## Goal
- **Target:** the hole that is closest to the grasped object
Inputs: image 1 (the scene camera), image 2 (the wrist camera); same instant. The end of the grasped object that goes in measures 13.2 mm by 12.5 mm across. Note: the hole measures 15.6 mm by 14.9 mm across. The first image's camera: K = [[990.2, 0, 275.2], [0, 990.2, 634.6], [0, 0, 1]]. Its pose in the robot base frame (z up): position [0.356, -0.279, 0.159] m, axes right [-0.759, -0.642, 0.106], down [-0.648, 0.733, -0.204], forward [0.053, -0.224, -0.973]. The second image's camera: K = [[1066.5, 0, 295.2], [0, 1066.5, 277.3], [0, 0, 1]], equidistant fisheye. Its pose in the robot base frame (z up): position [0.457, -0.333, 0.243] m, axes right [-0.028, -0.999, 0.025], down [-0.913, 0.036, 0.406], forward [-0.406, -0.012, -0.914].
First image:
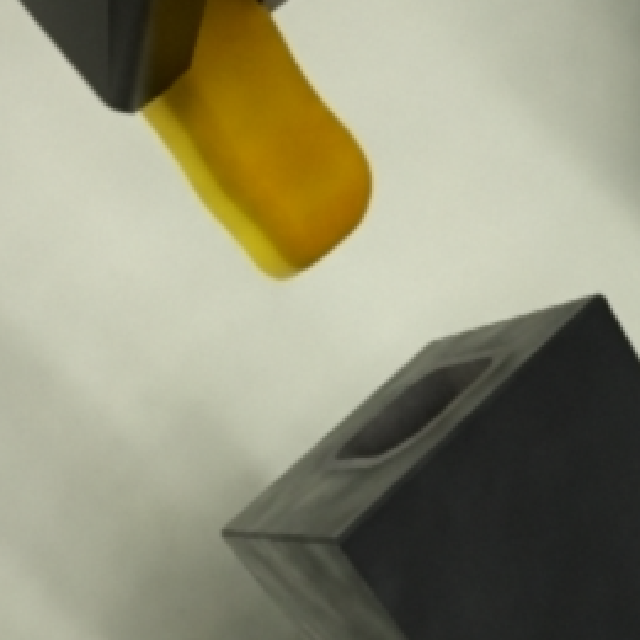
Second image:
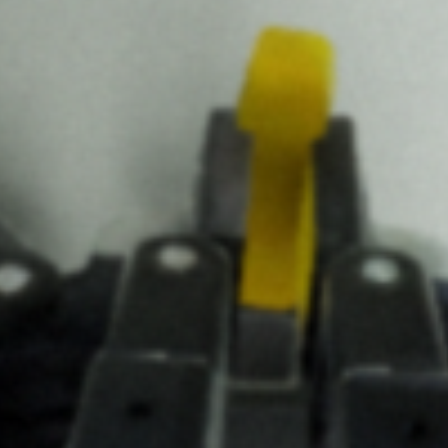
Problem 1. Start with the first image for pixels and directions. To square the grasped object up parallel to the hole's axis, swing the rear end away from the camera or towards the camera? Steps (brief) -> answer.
If it were straight, the grasped object would be seen about 85° from end-on
It's seen about 83° from end-on
Its rear end leans 85 - 83 = 2° towards the camera, so its leading end points away from the camera
Final answer: Away
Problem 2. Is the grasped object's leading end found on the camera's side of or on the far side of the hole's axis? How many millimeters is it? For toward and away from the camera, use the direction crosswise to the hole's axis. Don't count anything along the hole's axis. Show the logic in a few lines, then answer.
The first image: leading end at (327, 256), hole at (410, 410)
The second image: leading end at (266, 289), hole at (253, 349)
Let g be the gap along the axis, d the offset away from the first image's camera, and s the offset to the right in the first image
s ≈ 1.5 mm
In the first image it looks 16.6 mm out along the axis: 0.97 g + 0.25 d = 16.6
In the second image it looks 10.4 mm out along the axis: 0.61 g + 0.71 d - 0.36 s = 10.4
Solving: g = 16.9 mm, d = 0.9 mm
Final answer: Far side, 0.9 mm
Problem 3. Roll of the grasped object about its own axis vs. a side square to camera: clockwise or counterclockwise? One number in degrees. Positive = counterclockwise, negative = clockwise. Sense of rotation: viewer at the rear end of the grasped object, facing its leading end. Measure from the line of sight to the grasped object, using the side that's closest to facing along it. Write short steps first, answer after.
Across its leading end, its midline runs from (287, 286) to (365, 225)
Square to the camera, that would run from (284, 286) to (370, 225)
So it's rolled about 20° counterclockwise
Final answer: +20
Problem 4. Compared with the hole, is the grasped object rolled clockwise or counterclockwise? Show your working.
Across its leading end, its midline runs from (287, 286) to (365, 225)
Matched to the hole, that would run from (290, 285) to (362, 227)
So it's rolled about 9° clockwise
Final answer: Clockwise
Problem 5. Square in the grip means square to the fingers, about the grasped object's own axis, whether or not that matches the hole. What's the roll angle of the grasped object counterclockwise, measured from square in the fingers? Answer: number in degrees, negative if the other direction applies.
-8
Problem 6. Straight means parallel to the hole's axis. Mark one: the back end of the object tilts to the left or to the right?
right
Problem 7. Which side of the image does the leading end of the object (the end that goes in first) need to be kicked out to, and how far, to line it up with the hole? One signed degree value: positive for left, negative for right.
-2°
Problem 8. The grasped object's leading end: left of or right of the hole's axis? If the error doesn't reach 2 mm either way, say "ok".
ok
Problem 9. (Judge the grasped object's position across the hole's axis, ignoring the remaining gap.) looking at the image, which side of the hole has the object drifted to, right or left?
right
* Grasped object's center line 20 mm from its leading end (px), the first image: (204, 56)
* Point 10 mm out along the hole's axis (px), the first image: (355, 327)
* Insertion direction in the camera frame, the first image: [0.59, 0.73, 0.35]
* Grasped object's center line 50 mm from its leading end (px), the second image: (289, 68)
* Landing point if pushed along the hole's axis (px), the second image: (262, 348)
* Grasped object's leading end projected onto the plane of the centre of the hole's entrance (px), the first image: (421, 399)
